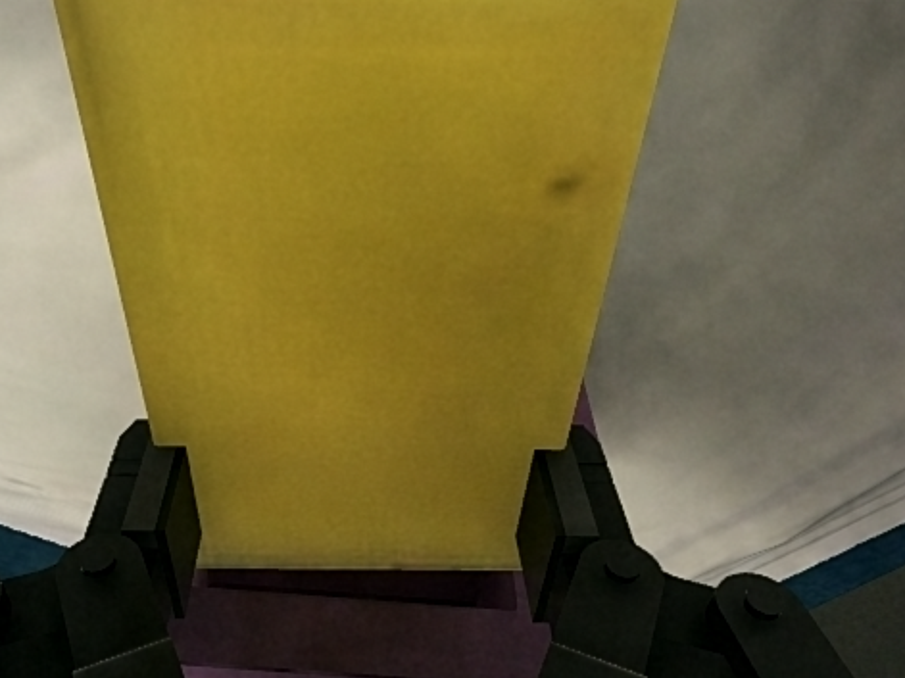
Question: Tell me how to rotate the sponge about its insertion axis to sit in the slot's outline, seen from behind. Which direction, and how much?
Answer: Clockwise, 1.6 degrees
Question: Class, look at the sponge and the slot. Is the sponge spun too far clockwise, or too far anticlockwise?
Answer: anticlockwise
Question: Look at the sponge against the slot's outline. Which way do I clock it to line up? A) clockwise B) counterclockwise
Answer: A
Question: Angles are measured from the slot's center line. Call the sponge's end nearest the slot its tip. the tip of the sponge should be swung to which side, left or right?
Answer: left
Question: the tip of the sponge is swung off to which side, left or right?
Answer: right
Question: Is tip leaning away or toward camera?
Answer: toward
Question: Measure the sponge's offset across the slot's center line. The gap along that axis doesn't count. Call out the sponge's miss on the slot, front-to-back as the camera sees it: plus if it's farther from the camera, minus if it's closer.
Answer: -3.9 mm
